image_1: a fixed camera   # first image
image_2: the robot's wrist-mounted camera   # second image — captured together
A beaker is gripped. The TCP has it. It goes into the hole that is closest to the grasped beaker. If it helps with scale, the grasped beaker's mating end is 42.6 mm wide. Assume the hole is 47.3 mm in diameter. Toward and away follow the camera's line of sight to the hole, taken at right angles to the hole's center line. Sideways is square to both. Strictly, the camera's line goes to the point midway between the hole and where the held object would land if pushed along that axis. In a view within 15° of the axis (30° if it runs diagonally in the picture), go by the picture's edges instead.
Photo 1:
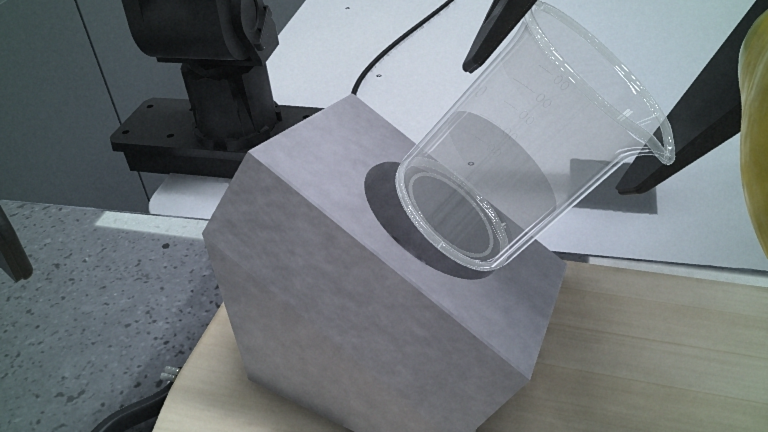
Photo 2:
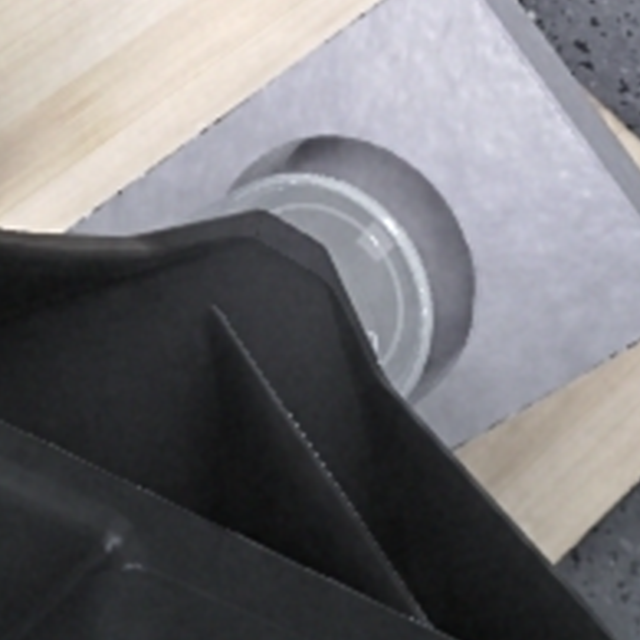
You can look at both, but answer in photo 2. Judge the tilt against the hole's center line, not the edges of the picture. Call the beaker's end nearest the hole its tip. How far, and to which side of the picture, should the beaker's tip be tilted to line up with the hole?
4° to the left
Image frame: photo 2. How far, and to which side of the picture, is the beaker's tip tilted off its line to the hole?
4° to the right
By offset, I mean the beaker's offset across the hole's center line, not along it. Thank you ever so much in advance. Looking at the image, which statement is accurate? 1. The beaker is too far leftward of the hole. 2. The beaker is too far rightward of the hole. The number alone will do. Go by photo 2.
1
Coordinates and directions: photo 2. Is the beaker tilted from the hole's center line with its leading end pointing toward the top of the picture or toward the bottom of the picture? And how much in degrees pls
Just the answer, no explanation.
Up, 3°
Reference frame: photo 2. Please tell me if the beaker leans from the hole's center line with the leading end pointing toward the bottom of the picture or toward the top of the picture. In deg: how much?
Up, 3°
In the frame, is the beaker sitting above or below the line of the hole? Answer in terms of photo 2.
Below
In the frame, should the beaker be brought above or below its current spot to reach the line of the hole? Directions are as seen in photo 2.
Above
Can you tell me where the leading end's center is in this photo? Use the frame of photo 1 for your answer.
x=449, y=215
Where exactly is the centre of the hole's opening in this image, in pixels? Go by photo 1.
x=433, y=217
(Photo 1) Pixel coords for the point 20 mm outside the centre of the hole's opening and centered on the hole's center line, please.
x=472, y=168
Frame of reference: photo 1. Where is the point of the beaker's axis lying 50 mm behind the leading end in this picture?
x=573, y=94
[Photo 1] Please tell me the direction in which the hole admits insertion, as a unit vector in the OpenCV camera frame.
[-0.51, 0.68, 0.52]
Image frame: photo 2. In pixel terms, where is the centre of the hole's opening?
x=335, y=276
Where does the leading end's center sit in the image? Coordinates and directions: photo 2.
x=315, y=294
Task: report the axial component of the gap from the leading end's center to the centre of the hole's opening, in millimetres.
3 mm
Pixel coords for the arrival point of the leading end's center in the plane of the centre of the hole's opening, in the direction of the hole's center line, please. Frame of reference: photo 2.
x=322, y=289
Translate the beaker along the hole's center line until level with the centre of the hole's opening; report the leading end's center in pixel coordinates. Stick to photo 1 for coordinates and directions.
x=443, y=223
